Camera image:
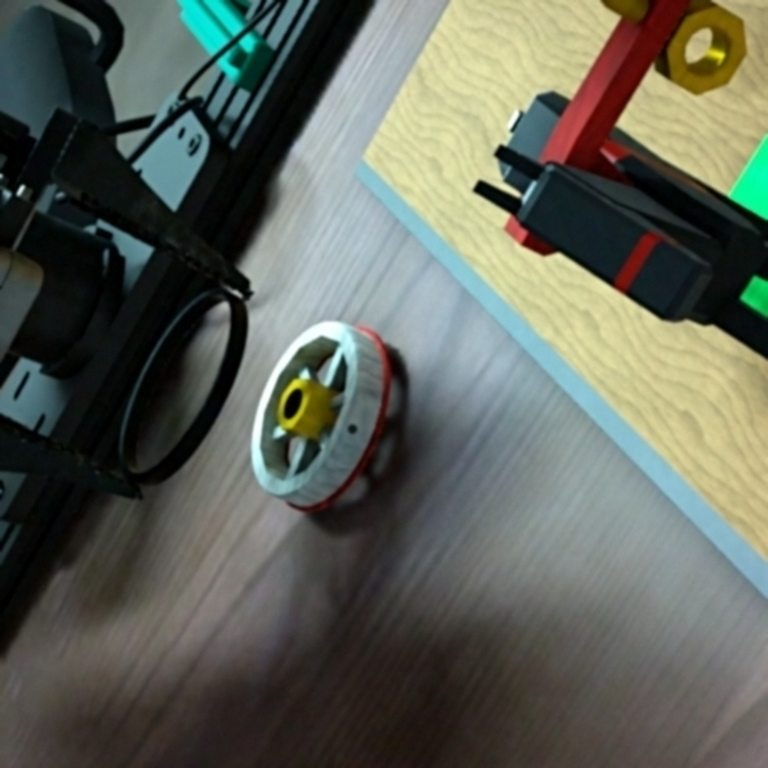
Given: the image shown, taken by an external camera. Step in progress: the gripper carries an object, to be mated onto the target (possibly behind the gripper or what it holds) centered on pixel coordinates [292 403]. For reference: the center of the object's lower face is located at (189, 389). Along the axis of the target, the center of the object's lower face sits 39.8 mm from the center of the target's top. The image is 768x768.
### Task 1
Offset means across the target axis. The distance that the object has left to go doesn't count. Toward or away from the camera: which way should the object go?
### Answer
Away from the camera
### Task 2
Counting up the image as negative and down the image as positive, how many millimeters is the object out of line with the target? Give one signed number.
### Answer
+8.2 mm
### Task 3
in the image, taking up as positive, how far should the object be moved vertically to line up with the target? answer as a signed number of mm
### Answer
+8.2 mm
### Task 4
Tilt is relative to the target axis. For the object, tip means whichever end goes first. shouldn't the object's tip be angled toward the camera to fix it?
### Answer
no
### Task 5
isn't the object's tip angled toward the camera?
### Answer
yes
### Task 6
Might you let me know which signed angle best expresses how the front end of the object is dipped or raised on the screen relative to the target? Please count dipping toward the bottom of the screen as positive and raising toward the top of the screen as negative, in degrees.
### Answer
+5°
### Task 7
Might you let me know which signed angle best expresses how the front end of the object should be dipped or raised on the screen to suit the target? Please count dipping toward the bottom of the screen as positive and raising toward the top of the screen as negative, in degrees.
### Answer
-5°
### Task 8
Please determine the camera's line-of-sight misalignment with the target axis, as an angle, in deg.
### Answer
62
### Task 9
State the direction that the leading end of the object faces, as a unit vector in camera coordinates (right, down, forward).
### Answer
[0.80, 0.42, 0.43]
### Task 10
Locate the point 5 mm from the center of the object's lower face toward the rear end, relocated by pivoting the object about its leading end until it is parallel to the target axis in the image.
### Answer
(177, 385)
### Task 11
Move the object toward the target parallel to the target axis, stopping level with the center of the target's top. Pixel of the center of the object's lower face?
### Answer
(286, 426)
